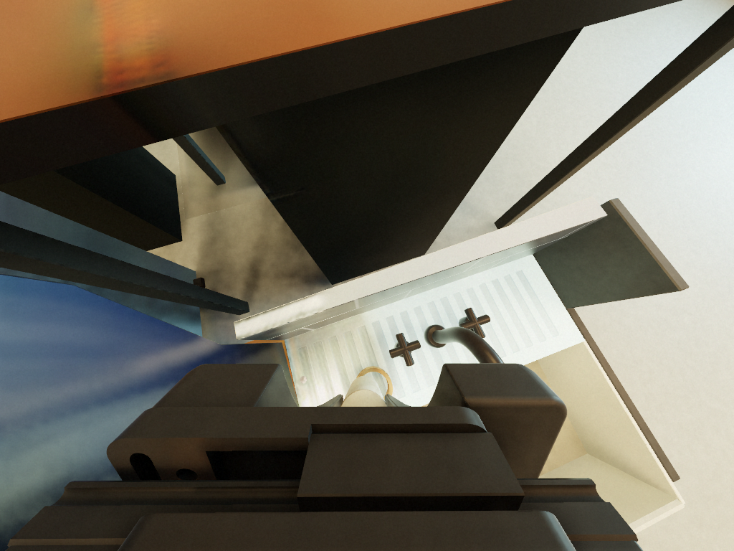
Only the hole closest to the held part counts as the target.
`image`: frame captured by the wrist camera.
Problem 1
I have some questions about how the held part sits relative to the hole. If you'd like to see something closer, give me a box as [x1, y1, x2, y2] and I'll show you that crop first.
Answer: [310, 350, 410, 450]
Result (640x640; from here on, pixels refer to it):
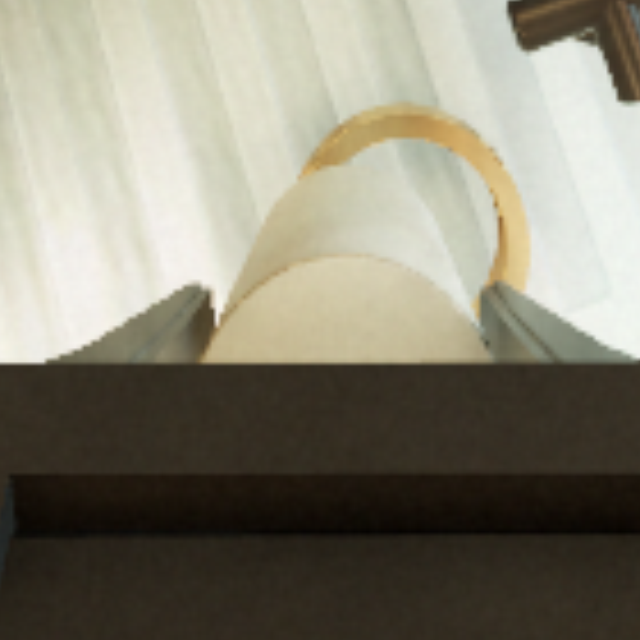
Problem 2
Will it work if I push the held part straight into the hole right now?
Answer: No. Swing the held part's rear end 3° toward the bottom of the picture, pivoting on its leading end. Shift the held part 9.6 mm right. Then push it straight in.
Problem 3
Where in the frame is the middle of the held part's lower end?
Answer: [349, 272]
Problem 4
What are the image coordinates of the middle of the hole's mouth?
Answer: [407, 247]
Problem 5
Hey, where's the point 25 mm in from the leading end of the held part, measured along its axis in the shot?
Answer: [348, 304]
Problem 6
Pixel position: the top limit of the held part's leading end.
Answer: [349, 163]
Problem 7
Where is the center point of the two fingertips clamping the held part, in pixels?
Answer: [335, 319]
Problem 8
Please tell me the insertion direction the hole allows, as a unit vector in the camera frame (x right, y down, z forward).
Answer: [-0.01, 0.29, 0.96]
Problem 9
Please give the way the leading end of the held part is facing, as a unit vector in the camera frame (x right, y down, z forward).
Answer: [-0.01, 0.35, 0.94]
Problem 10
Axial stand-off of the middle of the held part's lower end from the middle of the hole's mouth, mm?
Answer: Can't tell exactly from nearly end-on: roughly 14 to 41 mm. A side view would settle it.
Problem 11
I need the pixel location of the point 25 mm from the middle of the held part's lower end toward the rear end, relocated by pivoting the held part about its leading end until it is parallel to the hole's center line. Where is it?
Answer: [348, 317]
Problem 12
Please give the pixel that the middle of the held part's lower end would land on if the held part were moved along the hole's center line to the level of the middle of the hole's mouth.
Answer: [349, 242]
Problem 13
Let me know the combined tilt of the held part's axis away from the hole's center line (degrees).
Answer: 3°
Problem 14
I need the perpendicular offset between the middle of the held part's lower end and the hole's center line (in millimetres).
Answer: 9.7 mm
